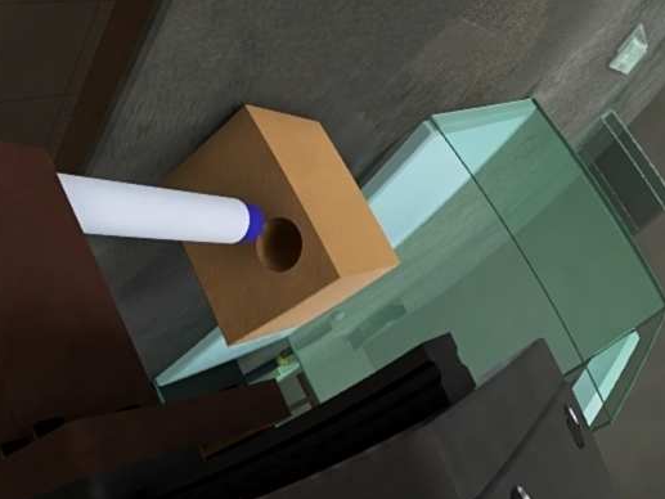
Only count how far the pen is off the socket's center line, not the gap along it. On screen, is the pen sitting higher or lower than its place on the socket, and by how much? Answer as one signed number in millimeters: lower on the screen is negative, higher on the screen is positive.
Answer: +7.0 mm
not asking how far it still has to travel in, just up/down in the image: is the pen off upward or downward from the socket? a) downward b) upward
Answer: b
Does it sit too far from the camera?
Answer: Yes.
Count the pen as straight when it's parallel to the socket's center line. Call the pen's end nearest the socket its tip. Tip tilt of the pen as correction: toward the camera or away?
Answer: As correction, the tip should be tilted 4.1° away from the camera.
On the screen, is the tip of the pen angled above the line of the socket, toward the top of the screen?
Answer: No
